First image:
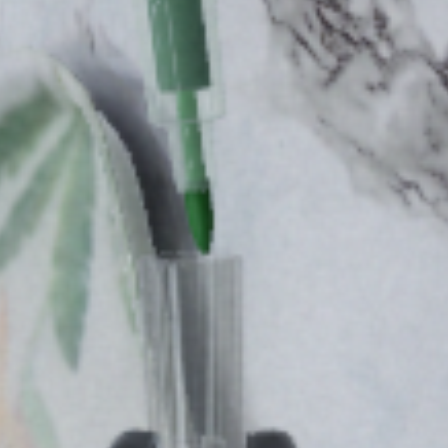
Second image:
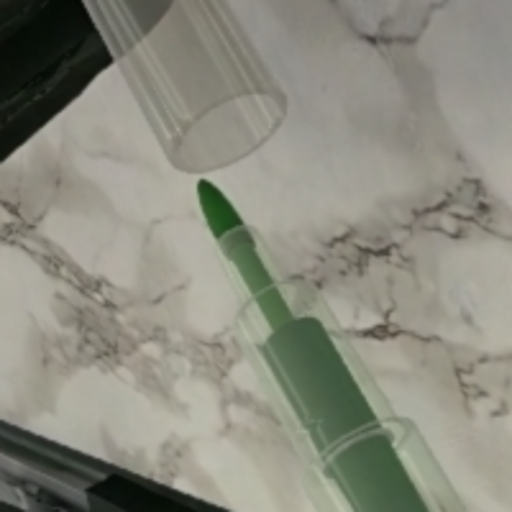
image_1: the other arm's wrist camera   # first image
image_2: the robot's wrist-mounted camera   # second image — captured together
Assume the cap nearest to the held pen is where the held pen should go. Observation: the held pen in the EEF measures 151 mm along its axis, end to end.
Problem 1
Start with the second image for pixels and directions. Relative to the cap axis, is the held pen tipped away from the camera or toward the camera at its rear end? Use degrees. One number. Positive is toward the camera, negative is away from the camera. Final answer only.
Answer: +7

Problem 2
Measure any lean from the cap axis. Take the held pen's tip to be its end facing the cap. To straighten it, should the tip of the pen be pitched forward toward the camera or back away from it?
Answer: The tip should be pitched forward toward the camera.

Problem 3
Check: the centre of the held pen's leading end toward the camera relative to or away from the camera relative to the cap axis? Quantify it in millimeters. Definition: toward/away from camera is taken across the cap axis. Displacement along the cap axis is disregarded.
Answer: away, 3.2 mm

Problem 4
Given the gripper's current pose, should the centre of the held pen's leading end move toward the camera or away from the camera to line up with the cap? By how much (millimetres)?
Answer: toward, 3.2 mm
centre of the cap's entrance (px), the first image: [191, 257]
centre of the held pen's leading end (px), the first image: [205, 255]
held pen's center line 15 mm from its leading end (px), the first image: [186, 99]
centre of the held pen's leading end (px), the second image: [200, 179]
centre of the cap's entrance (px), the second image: [229, 131]
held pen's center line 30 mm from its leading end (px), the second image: [377, 486]
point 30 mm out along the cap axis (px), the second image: [419, 455]
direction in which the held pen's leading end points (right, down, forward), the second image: [-0.48, -0.84, 0.26]
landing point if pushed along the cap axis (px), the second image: [196, 173]
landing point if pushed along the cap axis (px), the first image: [205, 261]
